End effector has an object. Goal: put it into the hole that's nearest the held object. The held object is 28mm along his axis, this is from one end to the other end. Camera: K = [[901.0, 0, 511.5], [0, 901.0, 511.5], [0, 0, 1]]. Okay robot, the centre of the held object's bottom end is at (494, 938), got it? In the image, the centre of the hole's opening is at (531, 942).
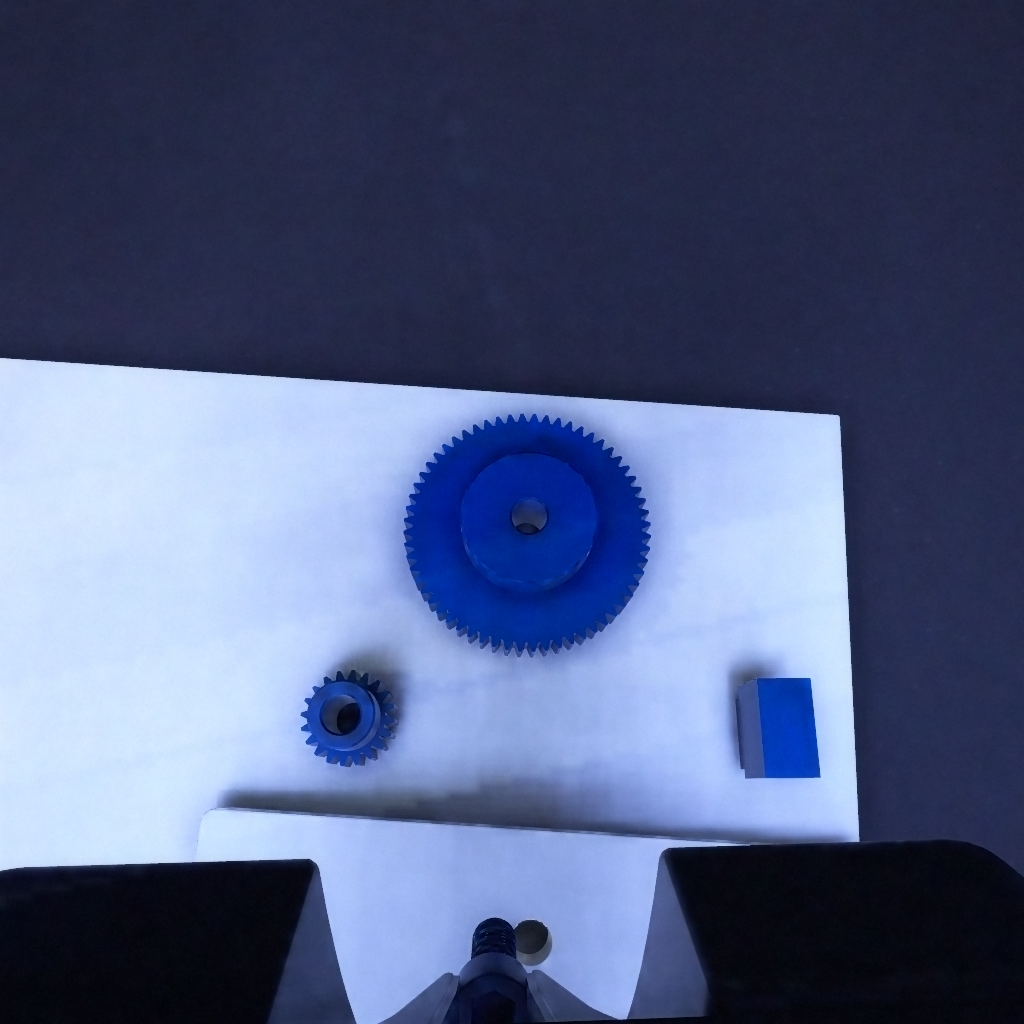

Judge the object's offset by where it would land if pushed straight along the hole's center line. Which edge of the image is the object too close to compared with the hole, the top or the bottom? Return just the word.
top
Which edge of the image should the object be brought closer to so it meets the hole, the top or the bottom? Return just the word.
bottom
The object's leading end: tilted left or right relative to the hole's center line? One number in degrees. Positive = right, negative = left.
+1
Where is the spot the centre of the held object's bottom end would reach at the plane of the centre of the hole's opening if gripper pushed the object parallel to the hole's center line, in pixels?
(493, 917)
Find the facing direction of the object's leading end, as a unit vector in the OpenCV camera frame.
[-0.01, 0.05, 1.00]
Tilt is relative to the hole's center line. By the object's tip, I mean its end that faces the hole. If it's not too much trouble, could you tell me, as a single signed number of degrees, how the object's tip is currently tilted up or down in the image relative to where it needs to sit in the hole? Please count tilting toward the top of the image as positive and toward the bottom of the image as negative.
+14°
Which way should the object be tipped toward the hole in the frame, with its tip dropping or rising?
dropping
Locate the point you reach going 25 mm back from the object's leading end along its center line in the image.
(492, 1004)
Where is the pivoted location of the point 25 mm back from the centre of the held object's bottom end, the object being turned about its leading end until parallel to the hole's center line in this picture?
(494, 963)
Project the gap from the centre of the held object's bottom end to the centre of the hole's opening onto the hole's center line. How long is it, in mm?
Can't tell exactly from nearly end-on: roughly 18 to 41 mm. A look from the side would help.
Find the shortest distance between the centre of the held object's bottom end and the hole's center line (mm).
10 mm
